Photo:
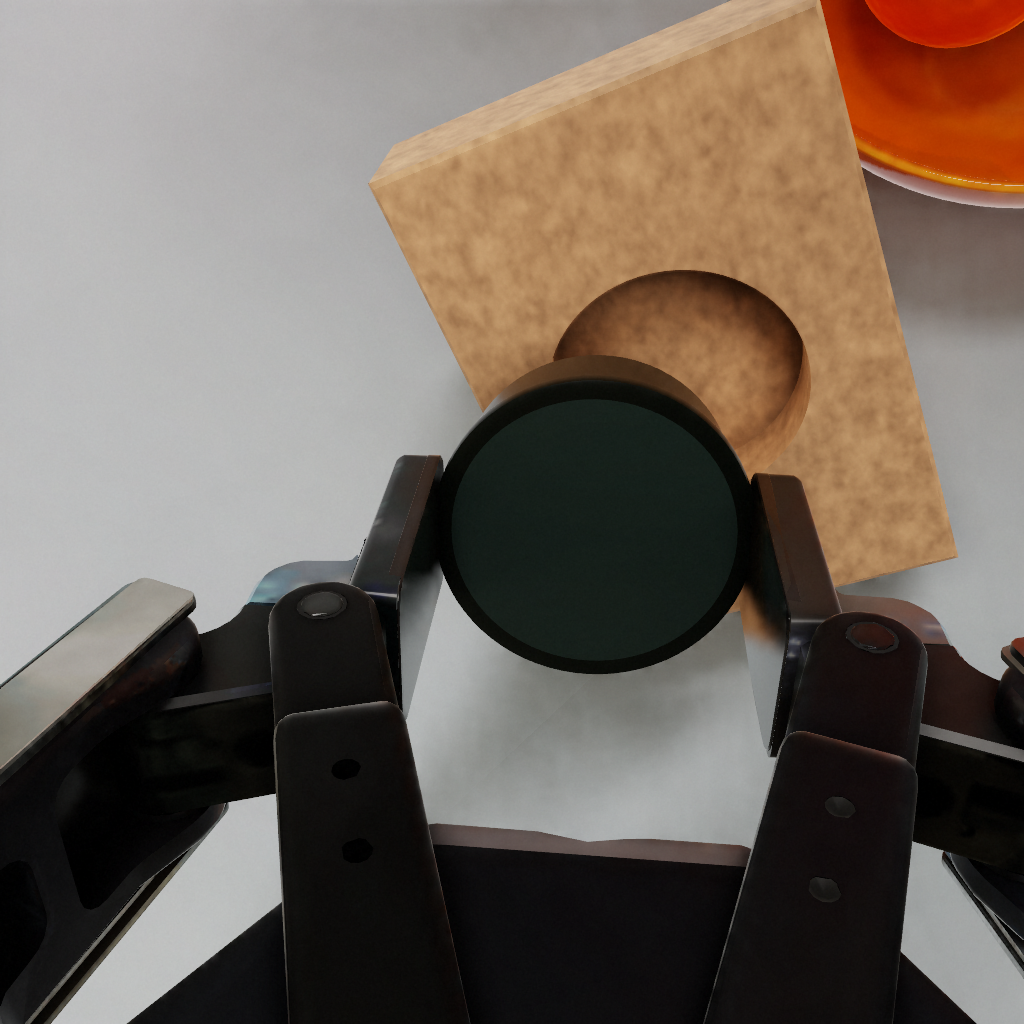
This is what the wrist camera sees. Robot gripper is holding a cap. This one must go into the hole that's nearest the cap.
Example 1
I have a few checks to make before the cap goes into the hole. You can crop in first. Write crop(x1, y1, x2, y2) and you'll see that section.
crop(260, 160, 890, 790)
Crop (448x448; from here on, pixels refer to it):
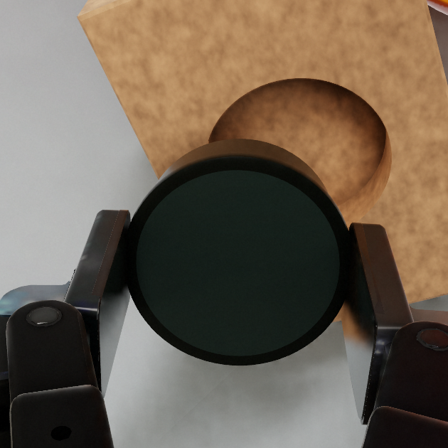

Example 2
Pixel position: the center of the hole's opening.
(296, 165)

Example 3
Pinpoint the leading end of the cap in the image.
(238, 232)

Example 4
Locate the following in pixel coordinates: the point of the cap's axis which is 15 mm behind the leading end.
(237, 258)

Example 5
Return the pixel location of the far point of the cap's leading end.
(238, 317)

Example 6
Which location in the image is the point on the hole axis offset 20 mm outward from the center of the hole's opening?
(298, 209)

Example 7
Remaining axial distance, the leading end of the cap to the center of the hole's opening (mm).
18.7 mm

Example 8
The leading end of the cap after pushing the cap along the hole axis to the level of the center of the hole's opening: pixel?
(242, 189)

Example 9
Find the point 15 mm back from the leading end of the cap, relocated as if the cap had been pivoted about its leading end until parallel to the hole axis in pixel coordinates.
(235, 271)

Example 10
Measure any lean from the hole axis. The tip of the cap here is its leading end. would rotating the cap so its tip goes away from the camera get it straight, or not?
no

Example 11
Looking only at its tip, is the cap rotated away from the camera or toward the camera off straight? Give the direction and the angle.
Away from the camera, 13°

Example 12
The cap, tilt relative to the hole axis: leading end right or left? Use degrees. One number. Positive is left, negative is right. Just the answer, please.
1

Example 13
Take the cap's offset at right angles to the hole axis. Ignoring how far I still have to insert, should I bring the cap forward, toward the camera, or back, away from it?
I should bring it forward.

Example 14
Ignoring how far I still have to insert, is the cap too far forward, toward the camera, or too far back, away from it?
It's too far back.
